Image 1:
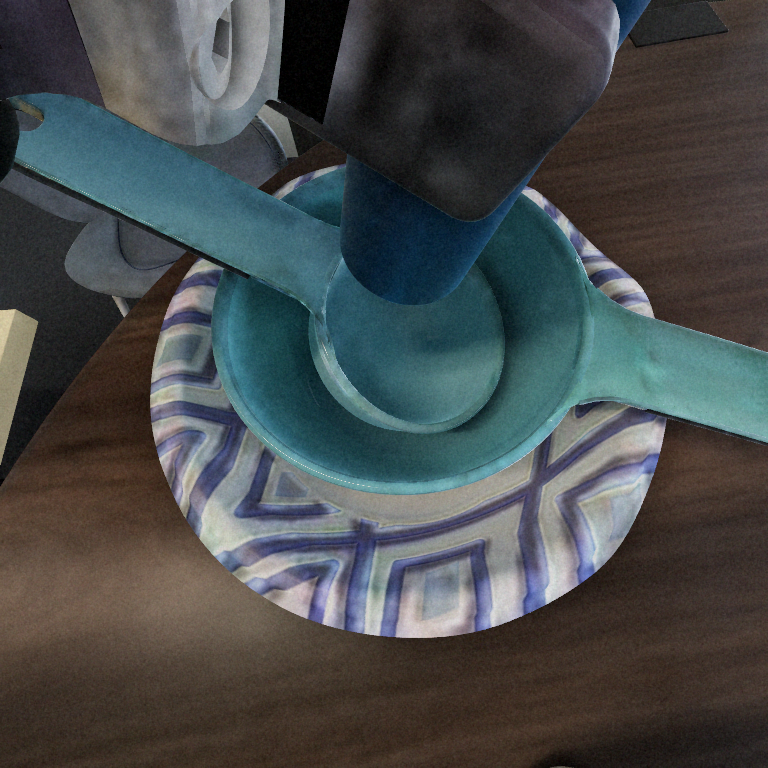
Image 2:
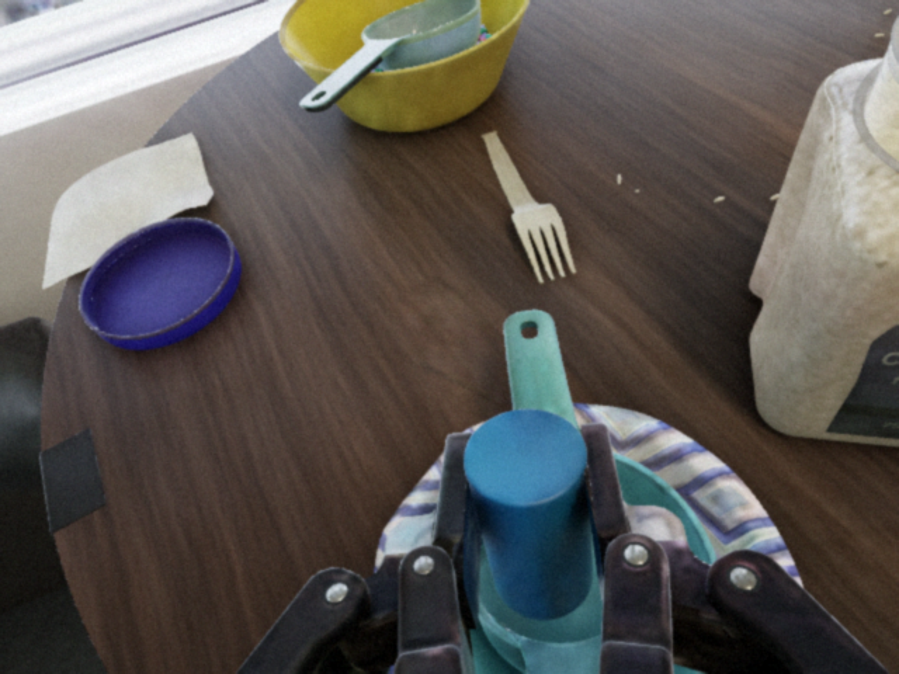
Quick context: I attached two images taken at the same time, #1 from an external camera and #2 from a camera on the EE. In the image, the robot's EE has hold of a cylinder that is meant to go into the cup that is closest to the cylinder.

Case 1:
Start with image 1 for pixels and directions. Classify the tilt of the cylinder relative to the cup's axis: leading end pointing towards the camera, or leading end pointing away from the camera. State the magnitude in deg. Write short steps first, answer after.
Leading end at (405, 247)
10 mm back along its center line: (416, 217)
If it were straight, that would be at (406, 214)
The difference has a component of 1.7 px towards the camera
At about 3.92 px/mm, that's 1.7 / 3.92 = 0.4 mm
Its rear end leans asin(0.4 / 10) = 2° that way, so its leading end points away from the camera
Answer: away, 2 deg
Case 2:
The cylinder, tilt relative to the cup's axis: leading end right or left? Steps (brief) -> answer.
Leading end at (405, 247)
10 mm back along its center line: (416, 217)
If it were straight, that would be at (406, 214)
The difference has a component of 10.4 px right
At about 4.9 px/mm, that's 10.4 / 4.9 = 2.1 mm
Its rear end leans asin(2.1 / 10) = 12° that way, so its leading end points left
Answer: left
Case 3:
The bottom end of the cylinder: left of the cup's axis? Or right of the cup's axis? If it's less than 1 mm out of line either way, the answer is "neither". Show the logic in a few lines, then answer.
Leading end at (405, 247), cup at (399, 299)
Gap along the axis ≈ 7.3 mm
Pushed straight in, it lands at (405, 266)
Its miss has a component of 5.5 px right
Scale that way ≈ 4.11 px/mm
Offset = 5.5 / 4.11 = 1.3 mm
Answer: right
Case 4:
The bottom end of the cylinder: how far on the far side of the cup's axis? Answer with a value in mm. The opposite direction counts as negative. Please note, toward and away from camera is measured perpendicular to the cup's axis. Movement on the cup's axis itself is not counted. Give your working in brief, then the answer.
Image 1: leading end at (405, 247), cup at (399, 299)
Image 2: leading end at (542, 572), cup at (572, 572)
Let g be the gap along the axis, d the offset away from image 1's camera, and s the offset to the right in image 1
s ≈ 1.3 mm
In image 1 it looks 11.8 mm out along the axis: 0.52 g + 0.85 d - 0.01 s = 11.8
In image 2 it looks -9.0 mm across the axis (right is positive): -0.9 d - 0.44 s = -9.0
Solving: g = 7.4 mm, d = 9.4 mm
Answer: 9.4
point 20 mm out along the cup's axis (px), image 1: (399, 243)
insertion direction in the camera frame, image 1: [0.04, 0.33, 0.94]
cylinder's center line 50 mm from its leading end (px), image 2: (528, 474)
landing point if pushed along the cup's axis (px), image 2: (543, 579)
